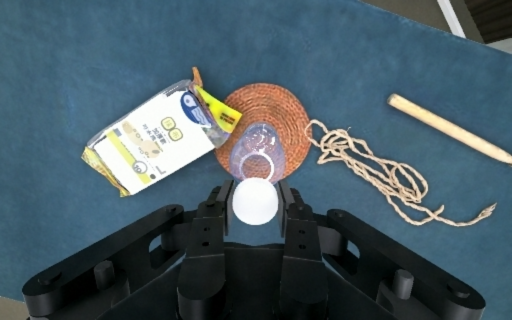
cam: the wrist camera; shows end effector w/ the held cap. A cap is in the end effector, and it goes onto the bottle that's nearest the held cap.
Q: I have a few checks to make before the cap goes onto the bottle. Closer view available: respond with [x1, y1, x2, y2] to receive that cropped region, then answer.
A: [190, 110, 300, 220]
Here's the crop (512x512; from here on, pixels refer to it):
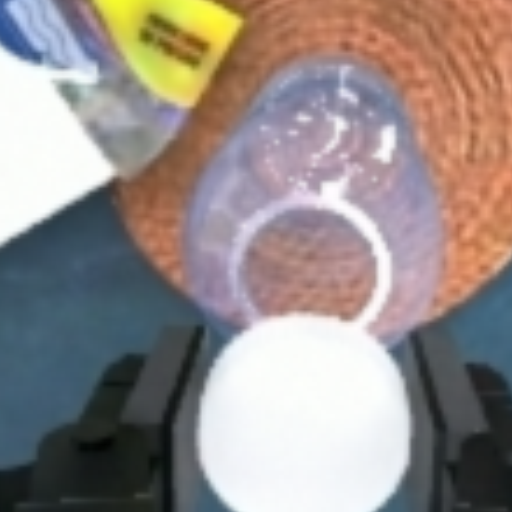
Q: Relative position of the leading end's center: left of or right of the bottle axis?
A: Right
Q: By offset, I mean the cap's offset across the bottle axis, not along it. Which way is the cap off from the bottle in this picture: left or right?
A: right
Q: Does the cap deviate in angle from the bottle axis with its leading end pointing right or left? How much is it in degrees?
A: Left, 2°
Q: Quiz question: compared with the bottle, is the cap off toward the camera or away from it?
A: Away from it
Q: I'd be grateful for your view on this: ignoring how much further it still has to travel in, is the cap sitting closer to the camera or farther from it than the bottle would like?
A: farther
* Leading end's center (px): [305, 410]
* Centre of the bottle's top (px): [309, 273]
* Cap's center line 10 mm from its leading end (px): [304, 439]
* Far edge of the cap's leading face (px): [295, 502]
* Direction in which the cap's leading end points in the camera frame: [0.01, -0.26, 0.97]
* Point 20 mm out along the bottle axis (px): [305, 308]
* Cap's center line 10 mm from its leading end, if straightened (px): [302, 440]
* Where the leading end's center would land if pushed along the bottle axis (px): [313, 323]
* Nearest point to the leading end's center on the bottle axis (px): [300, 349]
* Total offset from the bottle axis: 10.0 mm
